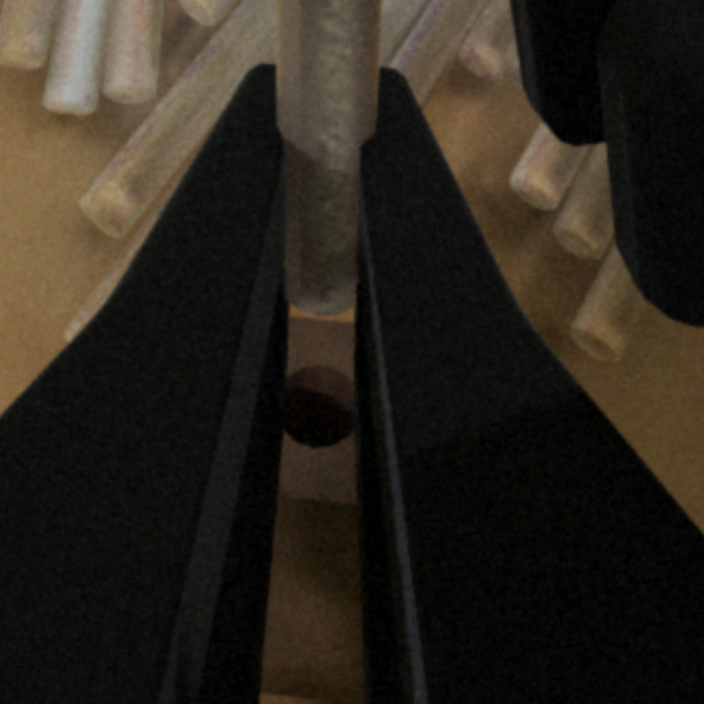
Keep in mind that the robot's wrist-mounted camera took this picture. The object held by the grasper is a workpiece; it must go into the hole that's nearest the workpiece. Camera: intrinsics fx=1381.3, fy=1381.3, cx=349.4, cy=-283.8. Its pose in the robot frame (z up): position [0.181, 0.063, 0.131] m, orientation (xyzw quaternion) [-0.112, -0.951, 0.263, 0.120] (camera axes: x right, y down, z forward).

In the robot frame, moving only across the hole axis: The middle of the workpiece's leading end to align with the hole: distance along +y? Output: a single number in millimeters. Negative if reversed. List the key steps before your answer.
Move right ≈ -0.1 mm, along [-0.94, 0.30, 0.15]
Move farther from the camera ≈ 5.9 mm, along [-0.34, -0.85, -0.41]
y: -0.1 × 0.3 + 5.9 × -0.85 = -5.0 mm
Answer: -5.0
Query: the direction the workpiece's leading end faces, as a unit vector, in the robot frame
[0.01, 0.49, -0.87]
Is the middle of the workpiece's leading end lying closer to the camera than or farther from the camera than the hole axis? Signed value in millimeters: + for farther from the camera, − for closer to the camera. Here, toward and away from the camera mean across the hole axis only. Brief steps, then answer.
Leading end at (324, 279), hole at (318, 405)
Gap along the axis ≈ 26.4 mm
Pushed straight in, it lands at (317, 473)
Its miss has a component of 67.9 px closer to the camera
Scale that way ≈ 11.41 px/mm
Offset = 67.9 / 11.41 = 6.0 mm
Answer: -6.0
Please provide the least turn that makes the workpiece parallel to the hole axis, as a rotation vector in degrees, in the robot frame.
[-4, 0, 0]
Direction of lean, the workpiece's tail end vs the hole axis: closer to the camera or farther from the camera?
farther
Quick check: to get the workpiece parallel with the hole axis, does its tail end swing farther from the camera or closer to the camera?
closer
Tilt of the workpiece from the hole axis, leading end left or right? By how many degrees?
right, 1°
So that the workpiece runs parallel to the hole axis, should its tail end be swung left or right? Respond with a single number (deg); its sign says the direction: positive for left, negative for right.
-1
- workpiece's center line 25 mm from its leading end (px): (328, 21)
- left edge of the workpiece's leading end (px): (277, 278)
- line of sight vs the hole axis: 31°
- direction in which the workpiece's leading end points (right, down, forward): [-0.02, 0.87, 0.49]
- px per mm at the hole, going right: 11.4
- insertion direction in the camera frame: [-0.03, 0.84, 0.54]
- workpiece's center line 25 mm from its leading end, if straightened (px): (333, 39)
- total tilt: 4°
